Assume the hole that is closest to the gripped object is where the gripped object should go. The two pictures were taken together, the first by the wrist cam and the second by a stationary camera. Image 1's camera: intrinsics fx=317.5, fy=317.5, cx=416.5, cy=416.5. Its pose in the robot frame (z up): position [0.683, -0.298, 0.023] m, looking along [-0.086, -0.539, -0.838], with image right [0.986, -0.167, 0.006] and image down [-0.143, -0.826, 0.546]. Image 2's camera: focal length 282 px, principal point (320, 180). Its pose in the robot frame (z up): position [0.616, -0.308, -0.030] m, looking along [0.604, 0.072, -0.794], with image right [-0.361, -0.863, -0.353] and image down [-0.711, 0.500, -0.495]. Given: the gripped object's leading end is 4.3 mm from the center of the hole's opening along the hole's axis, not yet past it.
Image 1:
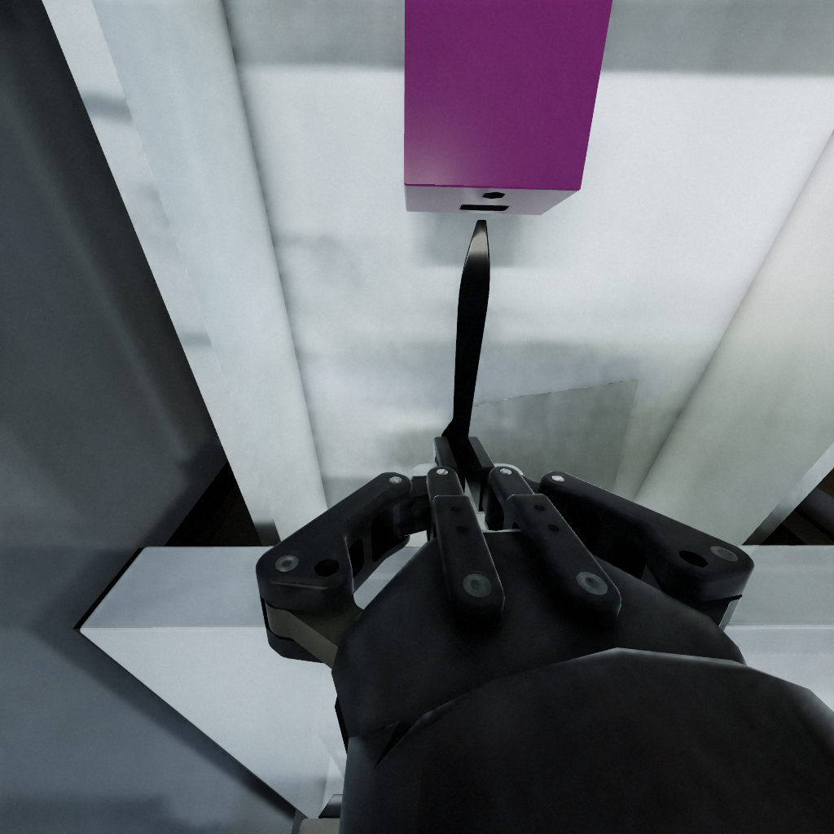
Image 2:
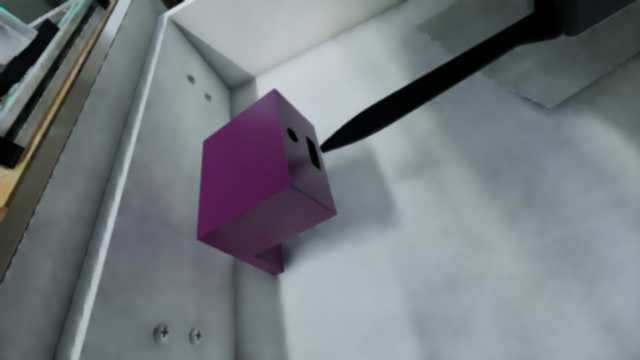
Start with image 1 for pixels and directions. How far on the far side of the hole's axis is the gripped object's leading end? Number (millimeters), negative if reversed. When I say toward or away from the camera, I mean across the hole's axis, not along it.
+0.4
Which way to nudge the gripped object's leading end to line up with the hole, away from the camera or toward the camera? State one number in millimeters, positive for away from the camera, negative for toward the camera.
-0.4
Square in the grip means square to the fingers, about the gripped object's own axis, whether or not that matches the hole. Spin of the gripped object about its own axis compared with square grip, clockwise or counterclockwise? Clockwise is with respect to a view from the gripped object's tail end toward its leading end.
Counterclockwise
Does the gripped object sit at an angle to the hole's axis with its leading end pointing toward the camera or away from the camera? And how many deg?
Away, 1.2 degrees
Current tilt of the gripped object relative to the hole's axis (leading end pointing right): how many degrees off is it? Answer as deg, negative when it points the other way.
+1.0
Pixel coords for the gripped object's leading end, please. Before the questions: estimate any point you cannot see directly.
(481, 220)
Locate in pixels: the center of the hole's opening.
(483, 207)
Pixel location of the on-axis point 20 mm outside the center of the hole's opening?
(479, 261)
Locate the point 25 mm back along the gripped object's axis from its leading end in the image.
(475, 285)
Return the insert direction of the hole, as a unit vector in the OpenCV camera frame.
[0.02, -0.94, -0.35]
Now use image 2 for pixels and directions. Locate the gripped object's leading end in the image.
(321, 149)
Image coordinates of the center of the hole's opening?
(313, 153)
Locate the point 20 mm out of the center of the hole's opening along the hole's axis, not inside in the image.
(347, 132)
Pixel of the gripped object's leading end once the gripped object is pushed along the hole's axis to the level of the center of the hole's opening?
(314, 154)
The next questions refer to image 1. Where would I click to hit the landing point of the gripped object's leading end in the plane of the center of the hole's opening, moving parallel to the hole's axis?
(482, 208)
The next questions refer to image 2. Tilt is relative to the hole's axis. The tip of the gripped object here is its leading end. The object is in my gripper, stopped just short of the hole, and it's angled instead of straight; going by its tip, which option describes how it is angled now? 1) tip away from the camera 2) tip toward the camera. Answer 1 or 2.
1
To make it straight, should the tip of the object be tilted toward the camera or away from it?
The tip should be tilted 1.6° toward the camera.
